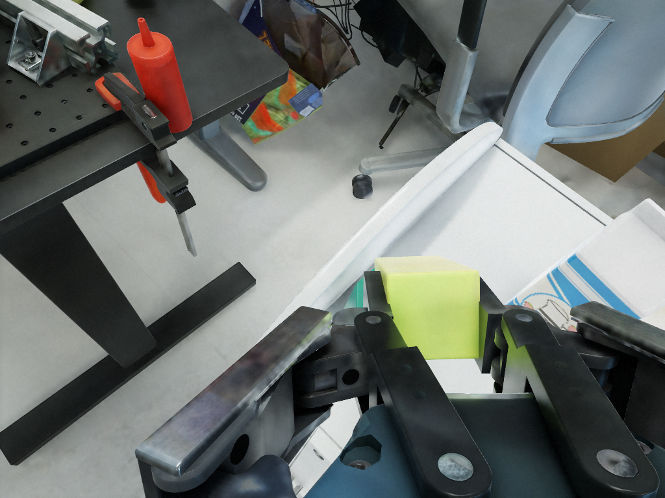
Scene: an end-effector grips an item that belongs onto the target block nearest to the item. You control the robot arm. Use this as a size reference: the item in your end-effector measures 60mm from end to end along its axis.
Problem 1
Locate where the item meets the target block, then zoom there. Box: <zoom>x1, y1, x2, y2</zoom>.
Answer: <zoom>270, 100, 520, 350</zoom>
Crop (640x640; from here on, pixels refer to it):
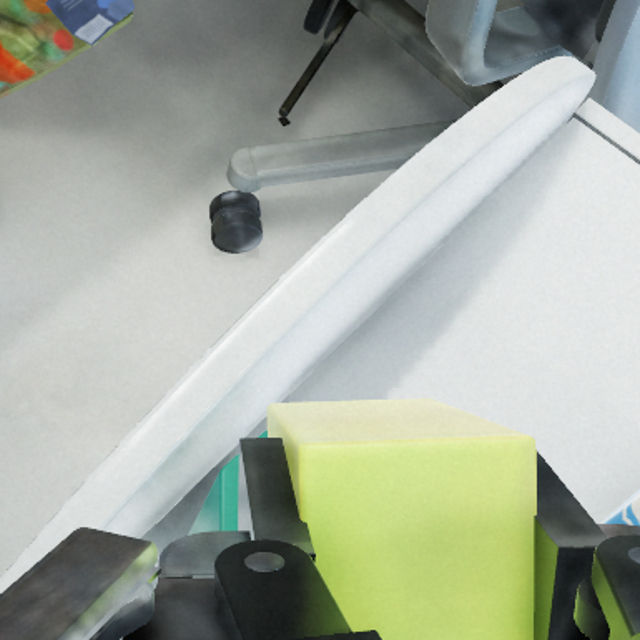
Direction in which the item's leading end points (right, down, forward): [0.03, -0.07, 1.00]
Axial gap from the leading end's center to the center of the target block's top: 16 mm
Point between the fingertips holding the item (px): (377, 493)

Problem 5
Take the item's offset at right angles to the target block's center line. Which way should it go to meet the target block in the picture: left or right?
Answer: Left

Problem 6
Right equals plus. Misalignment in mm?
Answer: 2 mm
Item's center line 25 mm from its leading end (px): (374, 504)
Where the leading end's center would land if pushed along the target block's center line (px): (326, 513)
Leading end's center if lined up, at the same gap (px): (342, 479)

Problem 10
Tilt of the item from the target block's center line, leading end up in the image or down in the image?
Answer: Up
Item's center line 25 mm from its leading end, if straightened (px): (398, 418)

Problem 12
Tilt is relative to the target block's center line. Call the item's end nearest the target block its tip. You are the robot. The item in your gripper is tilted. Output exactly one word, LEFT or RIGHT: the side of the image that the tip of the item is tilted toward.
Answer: RIGHT

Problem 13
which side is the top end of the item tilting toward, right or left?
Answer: left
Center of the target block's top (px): (317, 512)
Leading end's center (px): (351, 480)

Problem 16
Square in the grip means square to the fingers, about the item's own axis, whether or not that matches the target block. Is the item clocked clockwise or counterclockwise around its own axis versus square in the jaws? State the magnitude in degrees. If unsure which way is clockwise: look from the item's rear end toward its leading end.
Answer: 1 deg counterclockwise
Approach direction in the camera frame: [-0.15, 0.47, 0.87]
